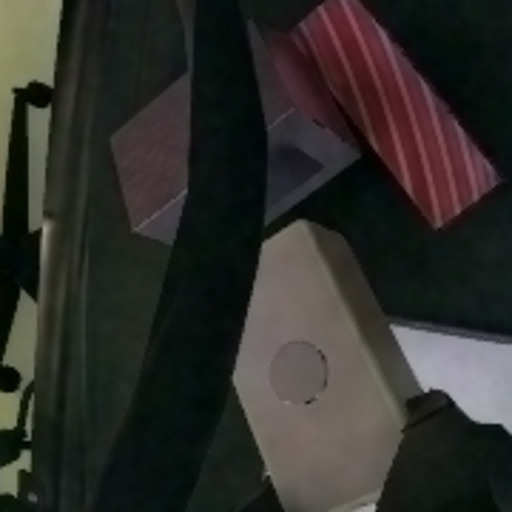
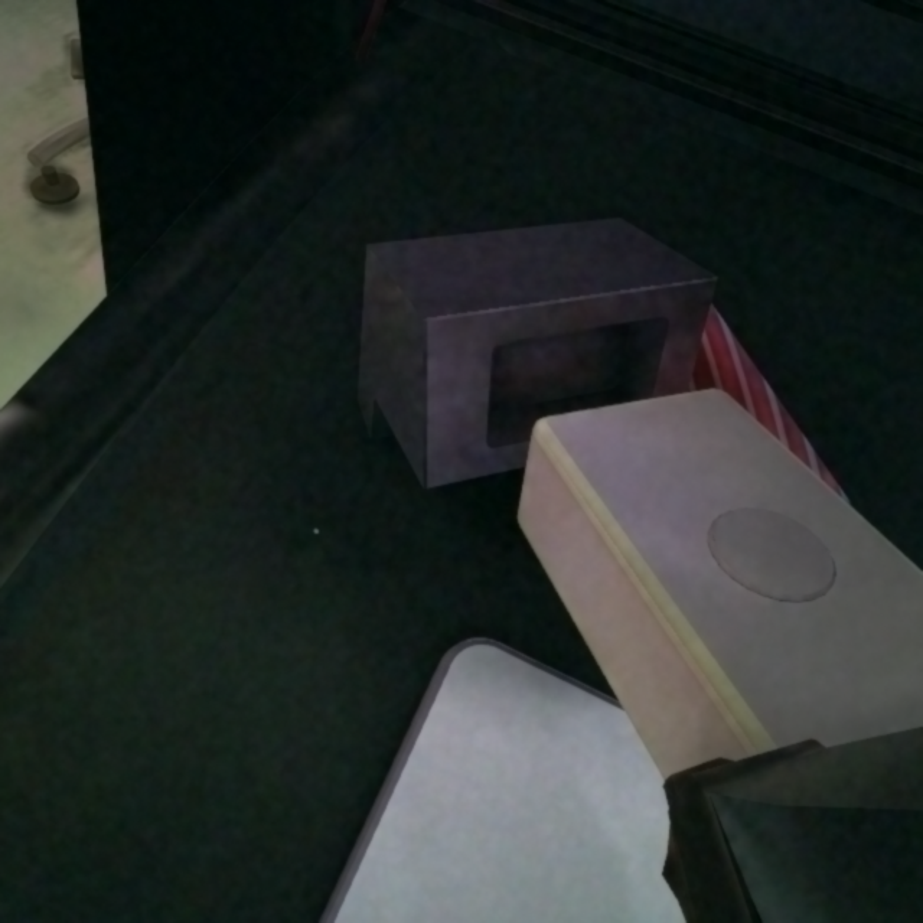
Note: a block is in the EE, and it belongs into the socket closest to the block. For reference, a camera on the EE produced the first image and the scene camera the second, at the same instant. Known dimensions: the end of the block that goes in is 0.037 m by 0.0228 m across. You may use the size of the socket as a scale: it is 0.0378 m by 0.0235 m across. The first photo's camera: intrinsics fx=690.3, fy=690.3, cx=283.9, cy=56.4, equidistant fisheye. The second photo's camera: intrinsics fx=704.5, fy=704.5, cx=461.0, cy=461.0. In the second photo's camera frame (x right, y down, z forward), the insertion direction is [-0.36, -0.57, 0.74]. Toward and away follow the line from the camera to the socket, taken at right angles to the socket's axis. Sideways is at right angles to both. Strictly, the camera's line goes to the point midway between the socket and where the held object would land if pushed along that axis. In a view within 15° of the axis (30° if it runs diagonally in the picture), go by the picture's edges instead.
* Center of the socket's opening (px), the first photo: (254, 191)
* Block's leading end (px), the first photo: (270, 256)
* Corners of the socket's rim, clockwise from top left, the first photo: (179, 215), (281, 137), (326, 166), (230, 236)
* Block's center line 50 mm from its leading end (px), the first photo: (341, 425)
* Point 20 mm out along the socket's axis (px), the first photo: (277, 248)
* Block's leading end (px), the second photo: (615, 449)
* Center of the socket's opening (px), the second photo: (577, 383)
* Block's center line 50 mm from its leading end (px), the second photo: (808, 698)
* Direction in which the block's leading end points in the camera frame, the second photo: [-0.33, -0.63, 0.70]
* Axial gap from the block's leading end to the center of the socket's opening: 20 mm
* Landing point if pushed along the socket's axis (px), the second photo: (561, 391)
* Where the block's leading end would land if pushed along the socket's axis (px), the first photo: (247, 198)
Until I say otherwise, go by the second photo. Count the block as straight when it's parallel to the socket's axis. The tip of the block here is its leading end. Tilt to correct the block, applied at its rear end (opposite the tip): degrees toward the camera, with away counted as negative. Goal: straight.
1.7°
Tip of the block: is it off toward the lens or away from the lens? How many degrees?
Toward the lens, 1.7°
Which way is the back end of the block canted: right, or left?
It's canted left.
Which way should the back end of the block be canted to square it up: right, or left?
It should be canted right.
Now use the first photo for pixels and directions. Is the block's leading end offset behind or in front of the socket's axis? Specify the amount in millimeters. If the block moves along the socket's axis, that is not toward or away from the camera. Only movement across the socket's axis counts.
Behind, 3 mm
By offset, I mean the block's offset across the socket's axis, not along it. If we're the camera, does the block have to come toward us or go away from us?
toward us
